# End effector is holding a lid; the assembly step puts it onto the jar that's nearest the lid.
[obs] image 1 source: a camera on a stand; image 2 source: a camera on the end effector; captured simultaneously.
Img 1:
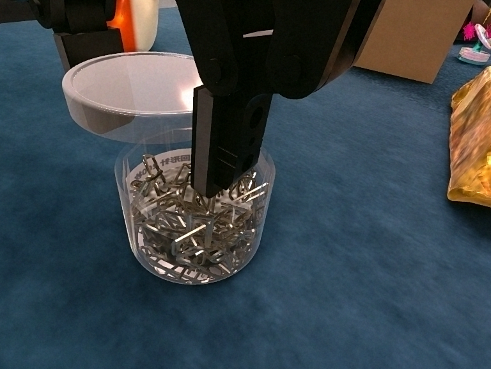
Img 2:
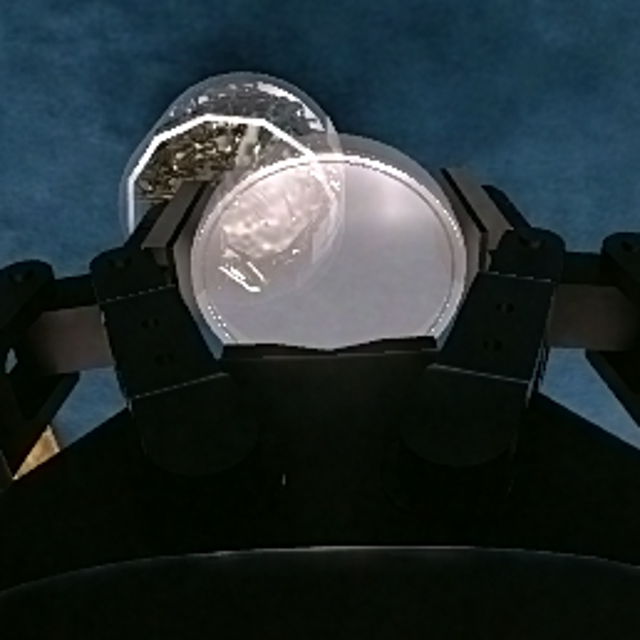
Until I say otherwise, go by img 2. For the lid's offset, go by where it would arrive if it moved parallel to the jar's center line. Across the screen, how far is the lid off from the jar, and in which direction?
23.4 mm to the right
